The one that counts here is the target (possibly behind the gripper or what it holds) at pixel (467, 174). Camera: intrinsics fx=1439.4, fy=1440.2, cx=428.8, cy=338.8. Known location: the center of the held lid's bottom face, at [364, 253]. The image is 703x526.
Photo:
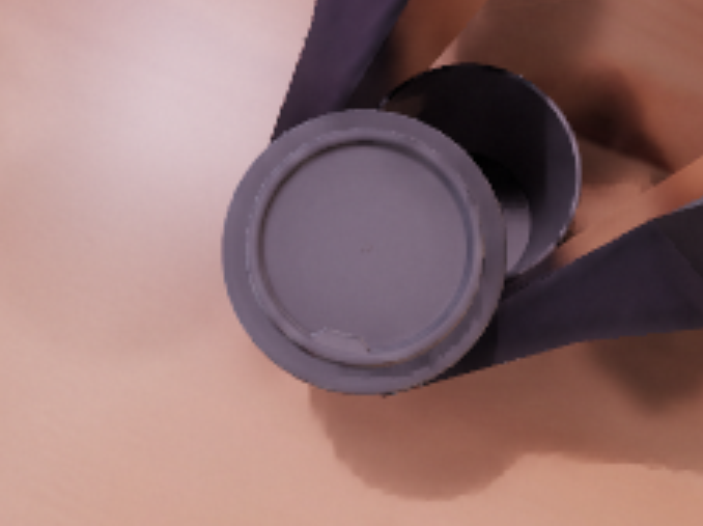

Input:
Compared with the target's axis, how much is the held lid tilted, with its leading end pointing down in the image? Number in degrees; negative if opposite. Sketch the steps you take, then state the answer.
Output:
Leading end at [364, 253]
10 mm back along its center line: [366, 243]
If it were straight, that would be at [361, 240]
The difference has a component of 2.5 px down in the image
At about 8.14 px/mm, that's 2.5 / 8.14 = 0.3 mm
Its upper end leans asin(0.3 / 10) = 2° that way, so its leading end points up in the image
Answer: -2
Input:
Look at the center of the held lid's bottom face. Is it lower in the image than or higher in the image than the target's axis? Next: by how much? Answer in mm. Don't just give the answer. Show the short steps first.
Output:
Leading end at [364, 253], target at [467, 174]
Gap along the axis ≈ 6.9 mm
Pushed straight on, it lands at [367, 261]
Its miss has a component of 87.1 px down in the image
Scale that way ≈ 7.39 px/mm
Offset = 87.1 / 7.39 = 11.8 mm
Answer: 11.8 mm lower
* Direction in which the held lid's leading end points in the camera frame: [-0.06, 0.06, 1.00]
